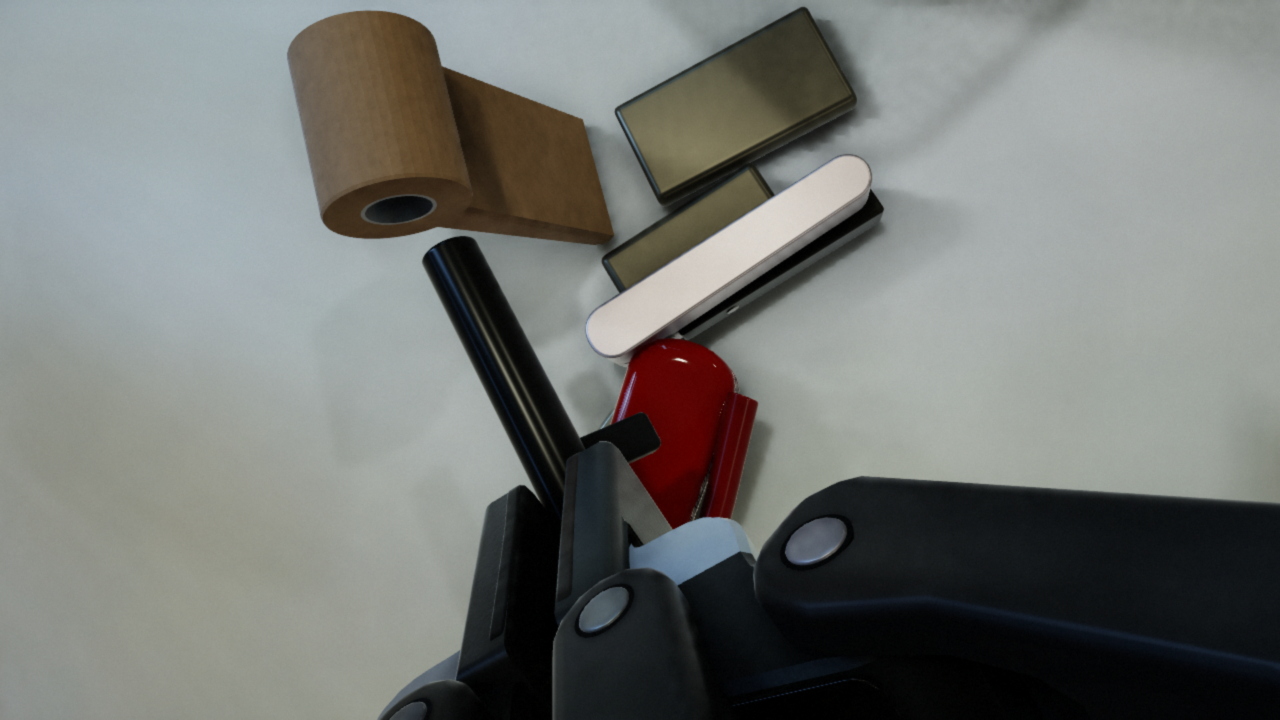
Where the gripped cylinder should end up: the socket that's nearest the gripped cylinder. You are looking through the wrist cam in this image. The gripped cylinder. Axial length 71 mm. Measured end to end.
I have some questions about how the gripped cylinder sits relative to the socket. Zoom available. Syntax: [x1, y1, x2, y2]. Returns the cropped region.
[200, 40, 640, 480]
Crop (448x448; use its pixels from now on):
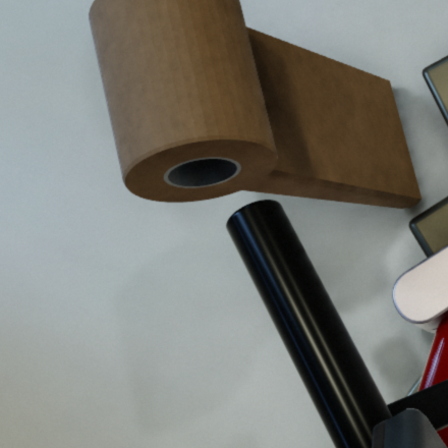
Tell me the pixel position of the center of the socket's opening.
[203, 173]
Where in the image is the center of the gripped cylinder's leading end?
[253, 214]
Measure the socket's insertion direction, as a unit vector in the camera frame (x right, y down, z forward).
[-0.26, -0.95, 0.16]
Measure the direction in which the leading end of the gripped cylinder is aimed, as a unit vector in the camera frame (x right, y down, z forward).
[-0.47, -0.86, 0.22]
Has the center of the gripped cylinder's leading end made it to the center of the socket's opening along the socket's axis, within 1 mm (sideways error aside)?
no
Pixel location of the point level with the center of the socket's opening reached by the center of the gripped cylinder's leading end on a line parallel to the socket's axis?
[237, 149]
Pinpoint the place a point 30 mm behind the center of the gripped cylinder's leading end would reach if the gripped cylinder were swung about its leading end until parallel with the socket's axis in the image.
[299, 411]
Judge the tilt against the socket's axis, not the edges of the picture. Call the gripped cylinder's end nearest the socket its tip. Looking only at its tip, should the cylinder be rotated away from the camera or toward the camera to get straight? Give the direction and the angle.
Toward the camera, 6.4°
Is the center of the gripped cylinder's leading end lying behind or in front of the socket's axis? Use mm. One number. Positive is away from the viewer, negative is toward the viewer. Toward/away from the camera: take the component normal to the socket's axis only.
-6.6
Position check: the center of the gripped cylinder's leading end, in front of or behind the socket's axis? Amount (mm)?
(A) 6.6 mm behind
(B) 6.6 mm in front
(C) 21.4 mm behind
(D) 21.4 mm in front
B
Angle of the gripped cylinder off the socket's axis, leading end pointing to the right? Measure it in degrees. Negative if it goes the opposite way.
-12.3
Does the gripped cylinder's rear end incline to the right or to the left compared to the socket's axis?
right
